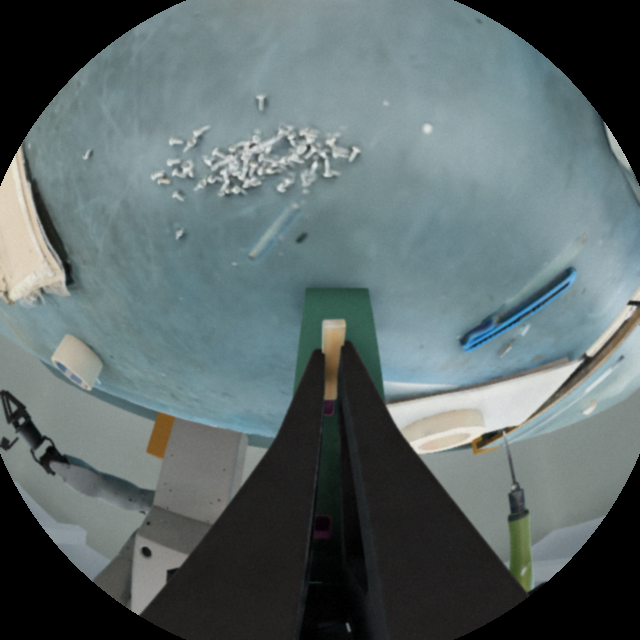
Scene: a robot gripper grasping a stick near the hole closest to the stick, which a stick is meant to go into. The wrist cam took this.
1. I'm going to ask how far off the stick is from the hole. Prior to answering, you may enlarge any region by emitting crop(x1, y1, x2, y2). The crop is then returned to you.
crop(280, 320, 380, 420)
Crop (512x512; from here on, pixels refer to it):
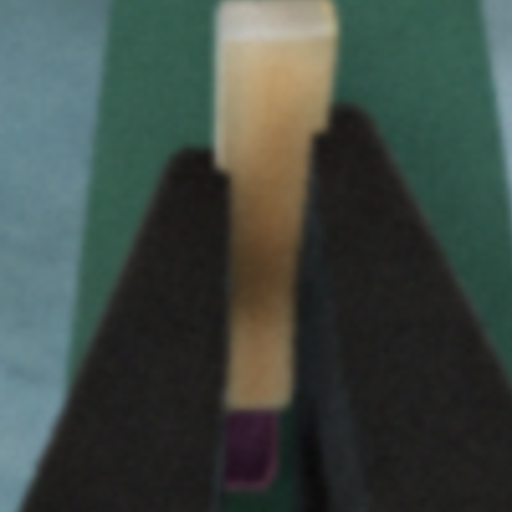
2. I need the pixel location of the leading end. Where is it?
(252, 394)
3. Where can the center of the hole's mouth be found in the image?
(201, 434)
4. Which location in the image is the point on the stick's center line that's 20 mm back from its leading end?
(261, 266)
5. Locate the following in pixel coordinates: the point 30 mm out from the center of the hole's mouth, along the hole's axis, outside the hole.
(186, 240)
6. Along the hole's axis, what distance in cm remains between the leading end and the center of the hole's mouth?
0.86 cm
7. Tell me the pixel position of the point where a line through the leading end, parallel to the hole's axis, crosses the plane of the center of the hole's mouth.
(251, 438)
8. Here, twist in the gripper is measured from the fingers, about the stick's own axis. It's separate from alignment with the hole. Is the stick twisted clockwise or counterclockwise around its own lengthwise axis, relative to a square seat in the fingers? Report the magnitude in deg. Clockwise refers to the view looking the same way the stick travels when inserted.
4° counterclockwise
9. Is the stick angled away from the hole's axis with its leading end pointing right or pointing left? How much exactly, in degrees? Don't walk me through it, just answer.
1° left
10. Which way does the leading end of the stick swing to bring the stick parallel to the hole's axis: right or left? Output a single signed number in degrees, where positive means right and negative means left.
1
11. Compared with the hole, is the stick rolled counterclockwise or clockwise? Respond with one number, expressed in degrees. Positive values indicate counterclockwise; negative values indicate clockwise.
5
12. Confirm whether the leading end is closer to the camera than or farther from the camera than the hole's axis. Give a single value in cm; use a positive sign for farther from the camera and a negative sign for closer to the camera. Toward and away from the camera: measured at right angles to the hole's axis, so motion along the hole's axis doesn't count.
-0.05
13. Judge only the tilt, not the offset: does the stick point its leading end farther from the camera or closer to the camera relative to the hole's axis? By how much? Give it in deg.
2° farther
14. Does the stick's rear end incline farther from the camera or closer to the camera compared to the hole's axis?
Closer
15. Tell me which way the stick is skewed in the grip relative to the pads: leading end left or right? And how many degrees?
0°
